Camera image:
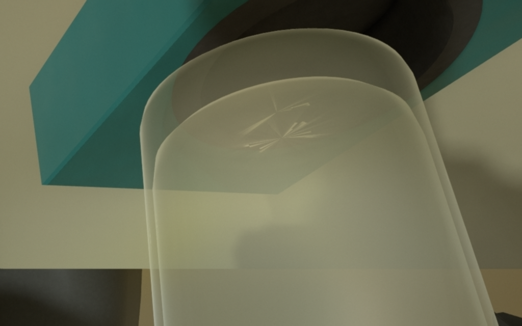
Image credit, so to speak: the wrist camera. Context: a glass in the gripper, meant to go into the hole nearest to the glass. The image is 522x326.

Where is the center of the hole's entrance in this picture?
(326, 75)
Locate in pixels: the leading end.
(275, 107)
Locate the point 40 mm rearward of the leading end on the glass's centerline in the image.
(310, 277)
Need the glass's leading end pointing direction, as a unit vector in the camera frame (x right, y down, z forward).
[-0.16, -0.90, 0.41]
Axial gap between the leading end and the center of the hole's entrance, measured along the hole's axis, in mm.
6.5 mm
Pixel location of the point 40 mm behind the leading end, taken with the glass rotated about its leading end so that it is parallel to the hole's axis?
(331, 273)
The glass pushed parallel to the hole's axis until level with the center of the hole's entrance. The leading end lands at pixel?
(268, 84)
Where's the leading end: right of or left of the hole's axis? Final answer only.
Left
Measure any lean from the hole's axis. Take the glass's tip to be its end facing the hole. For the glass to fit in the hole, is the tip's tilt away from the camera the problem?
Yes
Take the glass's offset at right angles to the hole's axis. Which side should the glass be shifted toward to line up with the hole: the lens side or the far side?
the far side
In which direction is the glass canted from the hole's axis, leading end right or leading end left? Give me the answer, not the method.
Right
